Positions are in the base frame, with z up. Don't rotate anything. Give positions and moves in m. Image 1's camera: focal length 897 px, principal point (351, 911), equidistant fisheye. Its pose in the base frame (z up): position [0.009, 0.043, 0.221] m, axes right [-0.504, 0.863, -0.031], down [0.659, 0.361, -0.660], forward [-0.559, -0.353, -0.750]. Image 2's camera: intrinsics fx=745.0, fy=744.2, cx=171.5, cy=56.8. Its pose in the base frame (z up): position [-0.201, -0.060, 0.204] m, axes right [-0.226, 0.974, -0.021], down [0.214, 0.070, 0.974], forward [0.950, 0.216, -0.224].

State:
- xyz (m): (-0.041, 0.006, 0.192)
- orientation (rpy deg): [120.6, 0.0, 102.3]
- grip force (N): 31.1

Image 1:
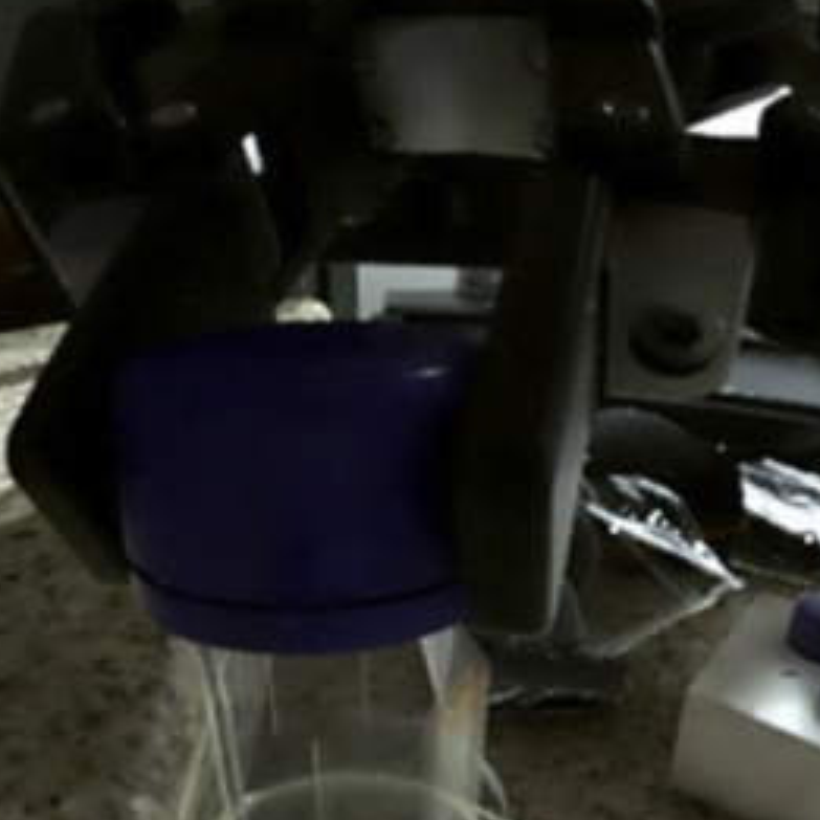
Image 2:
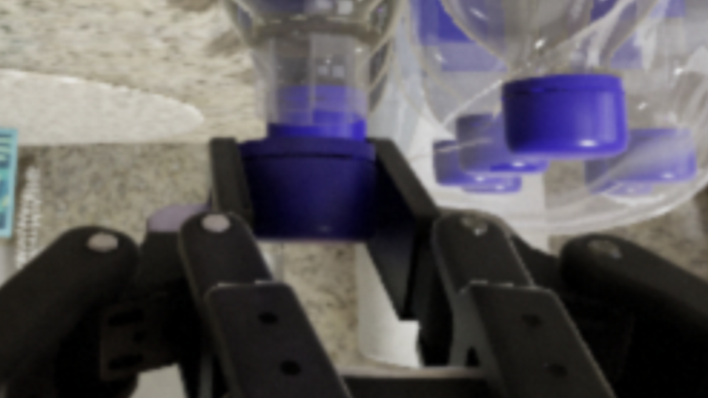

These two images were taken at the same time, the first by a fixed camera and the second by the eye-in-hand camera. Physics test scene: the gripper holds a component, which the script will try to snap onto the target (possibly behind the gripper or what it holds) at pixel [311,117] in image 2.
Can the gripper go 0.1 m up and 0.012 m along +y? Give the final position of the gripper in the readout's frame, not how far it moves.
(-0.041, 0.018, 0.292)
